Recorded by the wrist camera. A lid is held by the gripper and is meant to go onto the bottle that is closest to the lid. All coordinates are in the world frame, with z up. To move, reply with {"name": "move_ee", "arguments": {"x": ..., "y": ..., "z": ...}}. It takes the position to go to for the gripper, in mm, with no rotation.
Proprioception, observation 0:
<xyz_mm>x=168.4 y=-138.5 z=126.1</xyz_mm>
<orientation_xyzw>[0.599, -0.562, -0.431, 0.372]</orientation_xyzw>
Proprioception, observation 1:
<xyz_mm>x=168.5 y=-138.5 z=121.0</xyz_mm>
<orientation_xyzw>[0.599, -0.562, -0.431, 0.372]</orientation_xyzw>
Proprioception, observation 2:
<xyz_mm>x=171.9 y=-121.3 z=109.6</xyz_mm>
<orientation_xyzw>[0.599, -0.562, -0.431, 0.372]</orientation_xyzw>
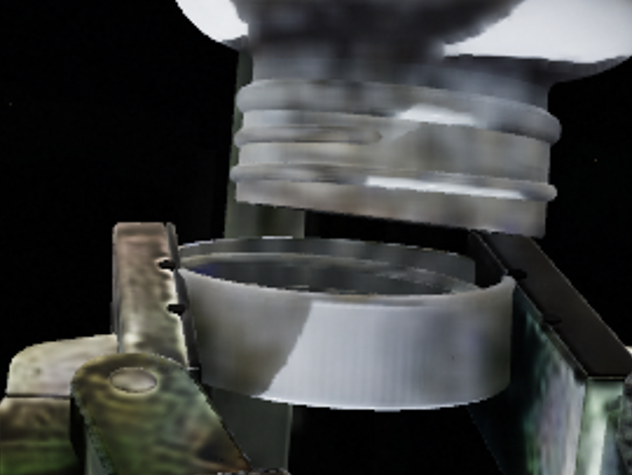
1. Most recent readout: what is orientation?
[0.599, -0.562, -0.431, 0.372]
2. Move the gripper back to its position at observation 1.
{"name": "move_ee", "arguments": {"x": 168.5, "y": -138.5, "z": 121.0}}
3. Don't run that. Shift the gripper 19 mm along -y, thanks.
{"name": "move_ee", "arguments": {"x": 171.9, "y": -140.3, "z": 109.6}}
